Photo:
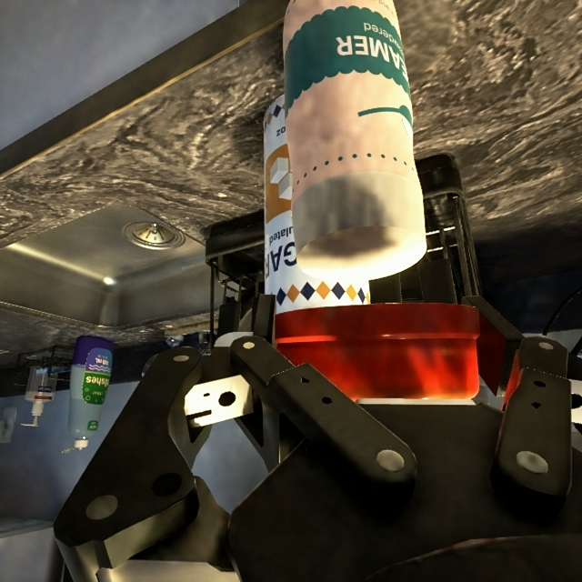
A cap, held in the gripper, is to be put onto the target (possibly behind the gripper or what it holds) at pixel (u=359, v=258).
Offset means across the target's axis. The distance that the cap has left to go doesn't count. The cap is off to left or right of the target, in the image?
Right
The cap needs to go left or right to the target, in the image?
Left
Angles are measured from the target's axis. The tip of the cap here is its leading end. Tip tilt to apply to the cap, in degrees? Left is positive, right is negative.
+3°
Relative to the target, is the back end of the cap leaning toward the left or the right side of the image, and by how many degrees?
Toward the left side, 3 degrees
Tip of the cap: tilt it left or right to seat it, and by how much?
Left by 3°
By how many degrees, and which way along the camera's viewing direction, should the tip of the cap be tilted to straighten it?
10° away from the camera
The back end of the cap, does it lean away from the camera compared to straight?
Yes
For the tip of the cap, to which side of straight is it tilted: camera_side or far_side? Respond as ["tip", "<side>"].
["tip", "camera_side"]
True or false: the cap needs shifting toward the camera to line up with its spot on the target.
False
